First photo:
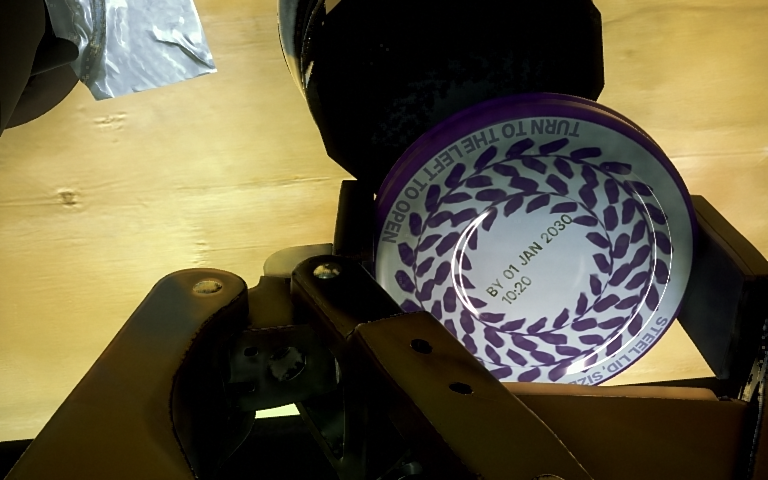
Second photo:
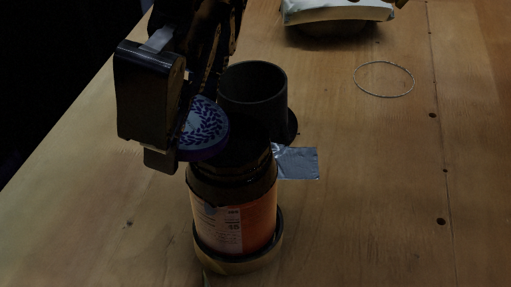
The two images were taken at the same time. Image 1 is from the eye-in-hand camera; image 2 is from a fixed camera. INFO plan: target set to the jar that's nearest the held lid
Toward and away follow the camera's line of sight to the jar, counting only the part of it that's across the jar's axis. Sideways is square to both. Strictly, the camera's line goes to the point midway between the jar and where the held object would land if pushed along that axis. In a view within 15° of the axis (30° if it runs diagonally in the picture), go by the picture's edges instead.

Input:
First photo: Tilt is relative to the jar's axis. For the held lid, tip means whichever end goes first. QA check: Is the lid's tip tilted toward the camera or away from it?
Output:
The tip is tilted 14.7° away from the camera.
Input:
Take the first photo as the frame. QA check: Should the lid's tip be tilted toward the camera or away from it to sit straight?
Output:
The tip should be tilted 14.7° toward the camera.
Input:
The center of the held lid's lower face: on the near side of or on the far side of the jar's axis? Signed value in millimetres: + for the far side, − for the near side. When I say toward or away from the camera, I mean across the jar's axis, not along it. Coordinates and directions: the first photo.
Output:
32.3
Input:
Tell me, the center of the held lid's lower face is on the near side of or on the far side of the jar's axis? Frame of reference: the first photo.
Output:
Far side
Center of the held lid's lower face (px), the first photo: (525, 249)
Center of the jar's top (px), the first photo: (458, 87)
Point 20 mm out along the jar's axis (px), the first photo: (478, 140)
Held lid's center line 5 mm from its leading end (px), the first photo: (529, 260)
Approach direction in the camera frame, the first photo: [-0.10, -0.62, 0.78]
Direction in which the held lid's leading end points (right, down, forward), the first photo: [0.00, -0.42, 0.91]
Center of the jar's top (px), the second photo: (229, 138)
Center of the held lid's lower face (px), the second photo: (182, 128)
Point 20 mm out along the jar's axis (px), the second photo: (227, 117)
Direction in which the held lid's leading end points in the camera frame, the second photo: [-0.24, 0.72, 0.66]
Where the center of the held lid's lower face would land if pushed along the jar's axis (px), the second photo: (185, 144)
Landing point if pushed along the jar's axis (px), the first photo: (507, 205)
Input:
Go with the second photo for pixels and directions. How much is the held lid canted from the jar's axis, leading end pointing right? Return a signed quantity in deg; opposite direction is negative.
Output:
-14.7
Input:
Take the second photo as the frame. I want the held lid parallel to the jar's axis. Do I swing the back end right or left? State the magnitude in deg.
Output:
14.7° left
